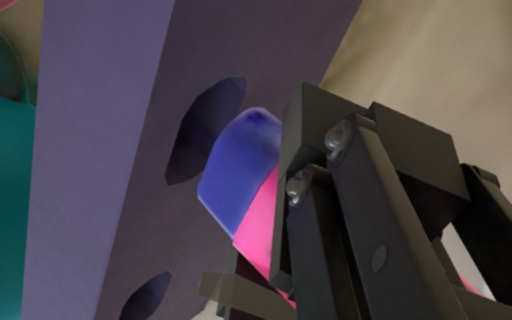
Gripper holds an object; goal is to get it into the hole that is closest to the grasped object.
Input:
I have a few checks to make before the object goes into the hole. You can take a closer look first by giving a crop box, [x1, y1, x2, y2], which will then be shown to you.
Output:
[70, 0, 370, 300]
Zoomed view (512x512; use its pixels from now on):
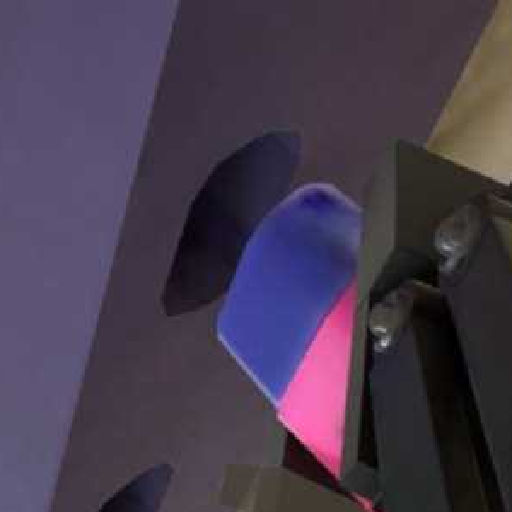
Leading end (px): (272, 263)
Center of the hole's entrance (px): (231, 228)
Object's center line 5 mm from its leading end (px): (303, 294)
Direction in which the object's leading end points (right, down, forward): [-0.68, -0.66, 0.32]
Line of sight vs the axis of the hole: 65°
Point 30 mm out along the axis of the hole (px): (411, 406)
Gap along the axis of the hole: 9.9 mm
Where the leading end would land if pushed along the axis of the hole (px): (212, 204)
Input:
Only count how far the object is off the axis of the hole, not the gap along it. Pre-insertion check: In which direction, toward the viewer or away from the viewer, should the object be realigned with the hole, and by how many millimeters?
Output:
Away from the viewer, 7.8 mm
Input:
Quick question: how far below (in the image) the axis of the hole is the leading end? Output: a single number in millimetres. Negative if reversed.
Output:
-0.4
